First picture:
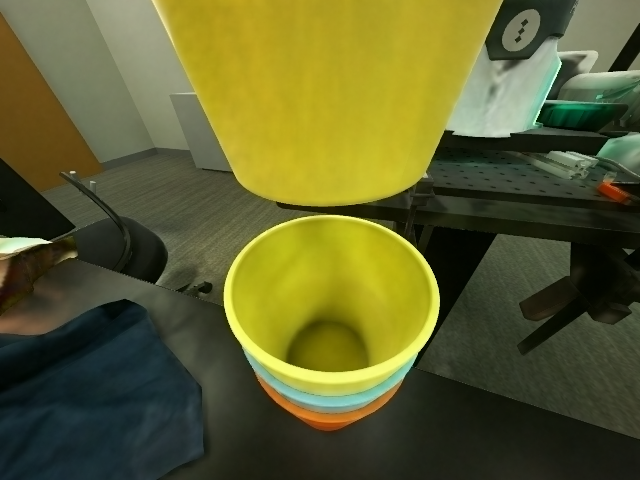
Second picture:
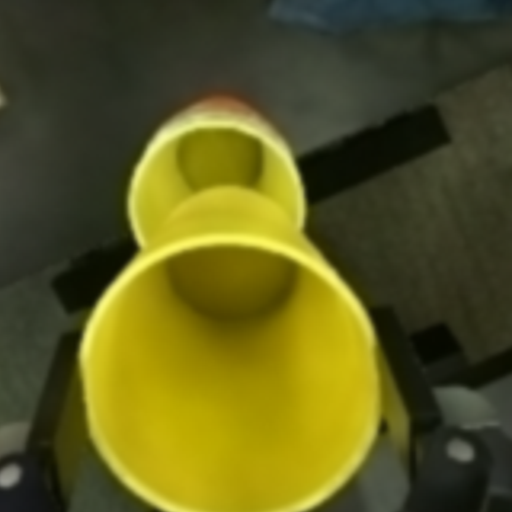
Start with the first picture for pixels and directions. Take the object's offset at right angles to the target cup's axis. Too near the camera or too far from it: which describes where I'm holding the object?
Too far from it.

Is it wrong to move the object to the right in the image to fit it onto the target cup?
No

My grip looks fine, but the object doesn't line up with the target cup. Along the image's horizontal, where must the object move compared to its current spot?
To the right of it.

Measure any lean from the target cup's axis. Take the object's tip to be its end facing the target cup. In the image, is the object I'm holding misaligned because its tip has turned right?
Yes

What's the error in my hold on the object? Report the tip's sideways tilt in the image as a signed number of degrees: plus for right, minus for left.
2°

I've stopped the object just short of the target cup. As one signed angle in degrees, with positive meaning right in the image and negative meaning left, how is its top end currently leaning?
-2°
